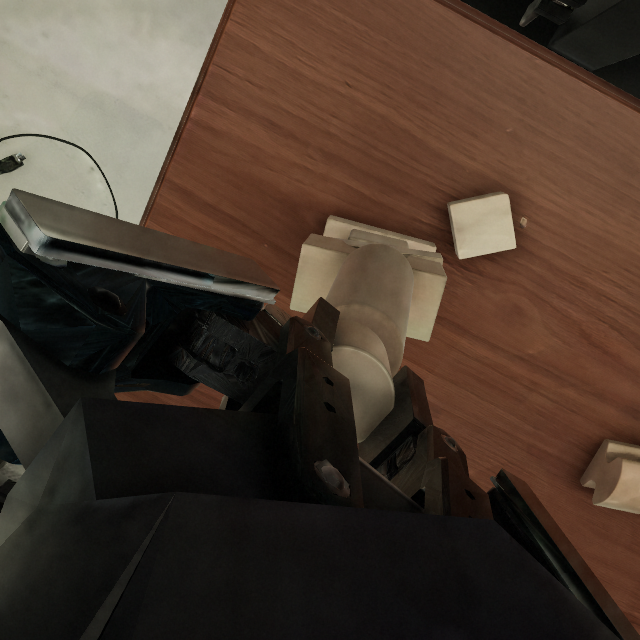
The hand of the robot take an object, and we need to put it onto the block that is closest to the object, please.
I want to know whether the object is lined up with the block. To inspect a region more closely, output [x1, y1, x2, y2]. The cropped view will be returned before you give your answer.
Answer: [240, 270, 430, 460]
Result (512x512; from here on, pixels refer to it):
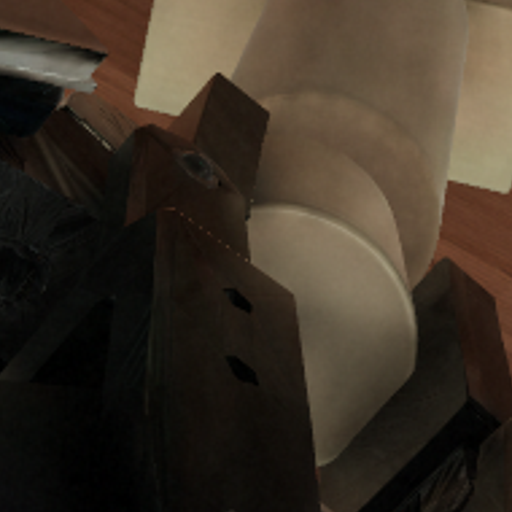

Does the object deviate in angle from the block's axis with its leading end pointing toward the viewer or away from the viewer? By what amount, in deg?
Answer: 4 degrees away

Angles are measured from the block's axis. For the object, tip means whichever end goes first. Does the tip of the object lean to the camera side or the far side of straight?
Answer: It leans to the far side, by 4°.

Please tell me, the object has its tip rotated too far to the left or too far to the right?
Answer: Too far to the left.

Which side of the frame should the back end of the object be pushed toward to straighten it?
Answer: Left

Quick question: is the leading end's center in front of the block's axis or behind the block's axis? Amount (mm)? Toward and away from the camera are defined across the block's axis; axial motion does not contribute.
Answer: 2.9 mm behind
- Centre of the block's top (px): [308, 219]
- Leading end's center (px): [275, 250]
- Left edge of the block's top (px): [179, 195]
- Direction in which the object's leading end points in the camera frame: [0.05, -0.23, 0.97]
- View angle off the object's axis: 17 degrees
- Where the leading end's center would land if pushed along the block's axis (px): [278, 236]
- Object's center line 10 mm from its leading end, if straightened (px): [269, 282]
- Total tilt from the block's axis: 5 degrees
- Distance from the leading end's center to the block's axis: 4.3 mm
